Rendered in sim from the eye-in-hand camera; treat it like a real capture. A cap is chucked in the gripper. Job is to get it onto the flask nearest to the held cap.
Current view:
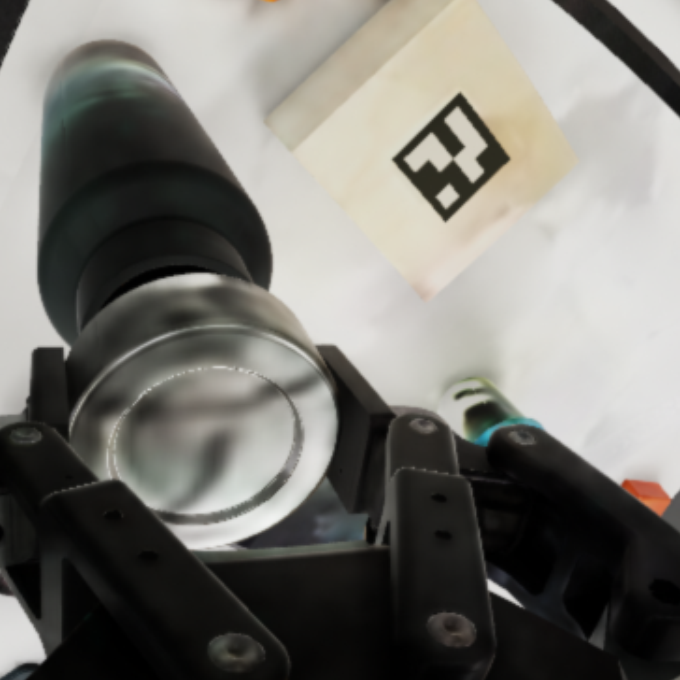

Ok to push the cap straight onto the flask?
No. Shift the cap 5 mm to the far side. Then push it straight on.
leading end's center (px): (189, 390)
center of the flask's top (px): (175, 341)
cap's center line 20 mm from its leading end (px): (205, 446)
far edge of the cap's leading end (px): (213, 483)
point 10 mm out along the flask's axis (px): (181, 363)
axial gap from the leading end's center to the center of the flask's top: 29 mm
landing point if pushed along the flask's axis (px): (171, 324)
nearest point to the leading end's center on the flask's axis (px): (193, 408)
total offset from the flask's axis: 5 mm
